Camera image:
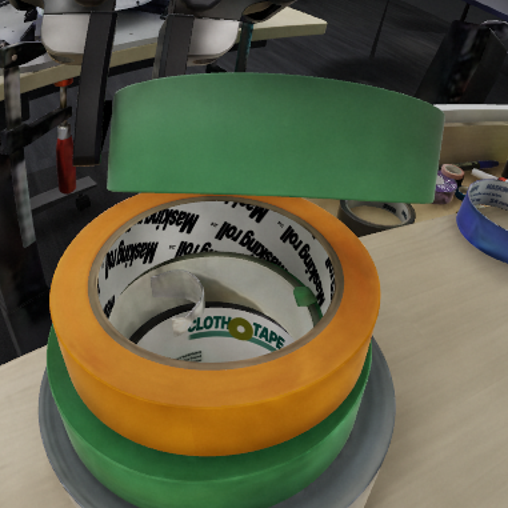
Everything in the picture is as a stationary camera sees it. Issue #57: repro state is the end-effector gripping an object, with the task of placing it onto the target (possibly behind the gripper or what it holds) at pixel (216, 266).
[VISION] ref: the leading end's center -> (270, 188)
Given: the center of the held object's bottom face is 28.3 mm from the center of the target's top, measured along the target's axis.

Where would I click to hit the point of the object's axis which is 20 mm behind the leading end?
(277, 119)
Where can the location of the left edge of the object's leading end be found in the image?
(112, 188)
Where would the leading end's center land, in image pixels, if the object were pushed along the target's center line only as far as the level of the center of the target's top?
(261, 265)
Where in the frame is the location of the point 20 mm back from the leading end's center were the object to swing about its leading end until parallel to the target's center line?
(280, 125)
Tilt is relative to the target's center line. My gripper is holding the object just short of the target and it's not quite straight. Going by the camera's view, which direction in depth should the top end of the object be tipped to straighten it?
Toward the camera
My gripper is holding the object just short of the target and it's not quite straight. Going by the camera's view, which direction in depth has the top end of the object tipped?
Away from the camera
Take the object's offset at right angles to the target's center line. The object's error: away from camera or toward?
Away from the camera.
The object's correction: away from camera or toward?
Toward the camera.
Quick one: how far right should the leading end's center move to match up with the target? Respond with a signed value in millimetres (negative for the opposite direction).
-14.4
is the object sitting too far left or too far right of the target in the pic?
too far right
